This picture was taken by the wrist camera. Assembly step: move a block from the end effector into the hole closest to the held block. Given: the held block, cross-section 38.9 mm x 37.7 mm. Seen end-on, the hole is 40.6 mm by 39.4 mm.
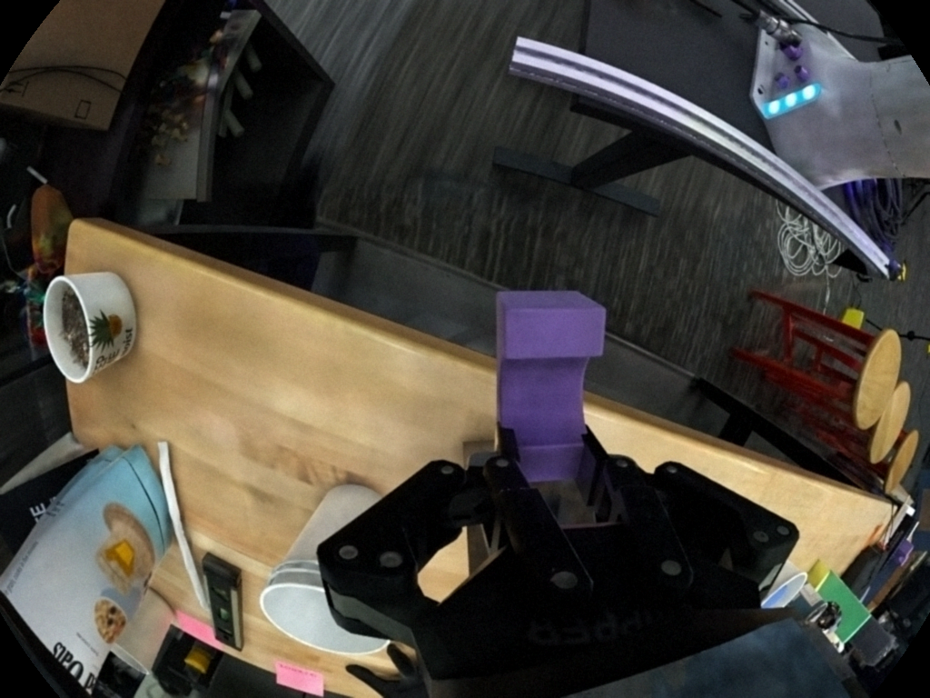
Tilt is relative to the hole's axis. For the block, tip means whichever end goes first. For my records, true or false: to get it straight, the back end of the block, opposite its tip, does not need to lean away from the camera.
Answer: False
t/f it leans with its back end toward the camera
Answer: true
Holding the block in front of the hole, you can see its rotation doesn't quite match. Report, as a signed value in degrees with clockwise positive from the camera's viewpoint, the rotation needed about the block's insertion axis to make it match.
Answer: -2 degrees
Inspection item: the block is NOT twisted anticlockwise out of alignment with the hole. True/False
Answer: True
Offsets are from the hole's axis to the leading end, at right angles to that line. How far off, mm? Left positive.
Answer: -1 mm
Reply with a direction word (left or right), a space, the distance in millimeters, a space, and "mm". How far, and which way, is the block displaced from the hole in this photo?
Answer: right 1 mm
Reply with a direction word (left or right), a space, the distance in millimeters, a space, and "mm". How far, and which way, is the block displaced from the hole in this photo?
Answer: right 1 mm
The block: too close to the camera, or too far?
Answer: Too far
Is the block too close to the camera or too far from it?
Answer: Too far
